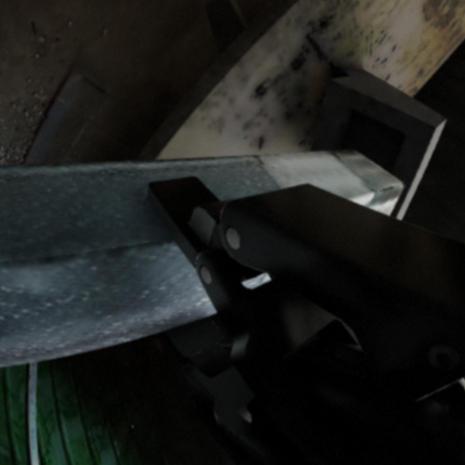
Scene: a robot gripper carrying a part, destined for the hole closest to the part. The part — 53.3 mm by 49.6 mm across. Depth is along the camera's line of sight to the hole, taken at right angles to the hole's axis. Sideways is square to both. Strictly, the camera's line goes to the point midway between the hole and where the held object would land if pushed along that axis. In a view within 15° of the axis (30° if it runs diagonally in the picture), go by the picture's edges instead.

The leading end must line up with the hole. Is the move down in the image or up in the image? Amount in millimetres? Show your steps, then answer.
Leading end at (362, 197), hole at (363, 151)
Gap along the axis ≈ 22.8 mm
Pushed straight in, it lands at (376, 185)
Its miss has a component of 34.9 px down in the image
Scale that way ≈ 1.3 px/mm
Offset = 34.9 / 1.3 = 26.8 mm
=> 26.8 mm up
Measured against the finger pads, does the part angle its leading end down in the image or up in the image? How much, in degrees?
0°
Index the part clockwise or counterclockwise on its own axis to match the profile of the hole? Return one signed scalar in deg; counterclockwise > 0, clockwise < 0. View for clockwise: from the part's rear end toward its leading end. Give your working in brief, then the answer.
Across its leading end, its midline runs from (338, 179) to (389, 216)
Matched to the hole, that would run from (338, 179) to (389, 216)
So it's rolled about 0°
=> 0
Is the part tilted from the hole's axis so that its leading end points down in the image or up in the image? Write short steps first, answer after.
Leading end at (362, 197)
50 mm back along its center line: (316, 209)
If it were straight, that would be at (324, 228)
The difference has a component of 19.9 px up in the image
At about 1.67 px/mm, that's 19.9 / 1.67 = 11.9 mm
Its rear end leans asin(11.9 / 50) = 14° that way, so its leading end points down in the image
=> Down
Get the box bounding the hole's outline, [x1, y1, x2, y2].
[327, 105, 406, 197]
